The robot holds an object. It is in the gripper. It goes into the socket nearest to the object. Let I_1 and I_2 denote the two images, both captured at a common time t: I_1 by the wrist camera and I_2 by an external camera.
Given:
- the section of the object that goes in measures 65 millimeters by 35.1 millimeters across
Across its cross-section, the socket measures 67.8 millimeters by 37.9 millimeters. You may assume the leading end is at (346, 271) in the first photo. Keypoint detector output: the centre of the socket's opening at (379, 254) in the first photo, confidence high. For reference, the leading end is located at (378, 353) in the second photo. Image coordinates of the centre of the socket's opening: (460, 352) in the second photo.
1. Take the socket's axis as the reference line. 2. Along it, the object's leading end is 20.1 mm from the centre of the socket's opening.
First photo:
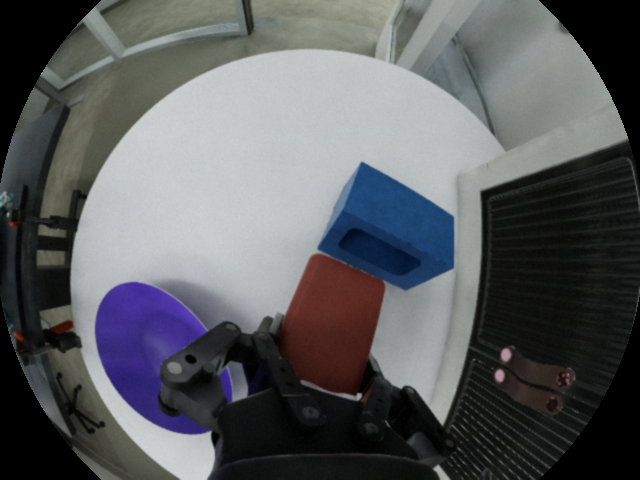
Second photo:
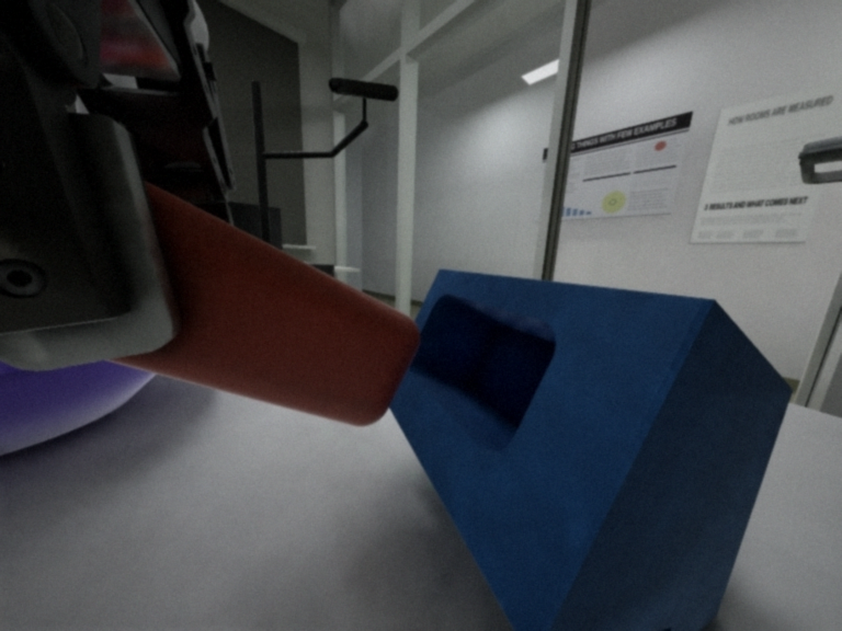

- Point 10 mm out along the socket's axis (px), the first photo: (377, 265)
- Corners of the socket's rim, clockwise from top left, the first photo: (352, 225), (425, 263), (399, 277), (335, 246)
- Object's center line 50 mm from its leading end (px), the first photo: (326, 329)
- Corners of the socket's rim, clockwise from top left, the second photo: (440, 291), (567, 327), (498, 468), (404, 365)
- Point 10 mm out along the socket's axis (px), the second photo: (437, 343)
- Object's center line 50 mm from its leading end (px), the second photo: (236, 293)
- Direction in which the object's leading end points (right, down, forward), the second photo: [0.79, 0.42, 0.44]
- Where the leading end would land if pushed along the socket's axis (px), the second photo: (421, 368)
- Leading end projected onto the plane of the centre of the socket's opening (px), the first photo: (352, 251)
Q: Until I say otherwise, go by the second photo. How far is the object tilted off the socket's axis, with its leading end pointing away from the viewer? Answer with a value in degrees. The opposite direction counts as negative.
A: 1
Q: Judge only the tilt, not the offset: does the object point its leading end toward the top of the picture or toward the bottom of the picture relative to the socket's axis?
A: Down
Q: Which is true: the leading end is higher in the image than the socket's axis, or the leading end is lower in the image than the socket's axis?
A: Lower
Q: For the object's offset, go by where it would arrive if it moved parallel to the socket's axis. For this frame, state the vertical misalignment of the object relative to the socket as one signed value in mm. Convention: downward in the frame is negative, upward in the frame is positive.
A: -11.0 mm
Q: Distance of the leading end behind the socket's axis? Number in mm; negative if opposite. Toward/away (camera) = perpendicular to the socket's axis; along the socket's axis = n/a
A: 21.1
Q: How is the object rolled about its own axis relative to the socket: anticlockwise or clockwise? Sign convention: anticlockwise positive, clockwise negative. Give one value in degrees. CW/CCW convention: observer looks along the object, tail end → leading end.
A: 2
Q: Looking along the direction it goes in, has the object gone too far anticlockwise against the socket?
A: Yes
